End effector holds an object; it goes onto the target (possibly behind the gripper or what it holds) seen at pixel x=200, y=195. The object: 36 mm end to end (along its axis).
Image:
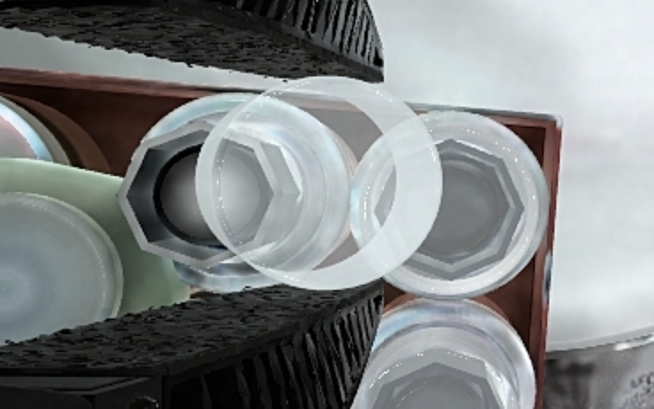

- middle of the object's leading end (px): (299, 180)
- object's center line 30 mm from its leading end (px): (326, 182)

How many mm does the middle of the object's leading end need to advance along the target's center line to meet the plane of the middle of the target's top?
Can't tell exactly when looking along the axis: roughly 1 to 26 mm. A side view would settle it.
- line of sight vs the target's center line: 10°

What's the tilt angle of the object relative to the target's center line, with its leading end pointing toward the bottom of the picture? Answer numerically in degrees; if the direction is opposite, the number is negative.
-1

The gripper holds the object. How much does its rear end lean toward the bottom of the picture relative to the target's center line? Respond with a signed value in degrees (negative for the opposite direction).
+1
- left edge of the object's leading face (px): (195, 180)

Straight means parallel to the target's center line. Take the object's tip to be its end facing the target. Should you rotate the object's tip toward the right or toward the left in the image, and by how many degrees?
Toward the right, 13°
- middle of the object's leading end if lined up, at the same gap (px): (187, 196)

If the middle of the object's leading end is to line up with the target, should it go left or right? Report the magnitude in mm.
left, 17 mm

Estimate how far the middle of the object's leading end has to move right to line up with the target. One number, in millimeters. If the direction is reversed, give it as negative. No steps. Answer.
-17

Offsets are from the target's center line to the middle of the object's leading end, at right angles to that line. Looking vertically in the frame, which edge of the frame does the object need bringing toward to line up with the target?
The bottom edge

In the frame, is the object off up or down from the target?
up
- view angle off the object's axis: 7°
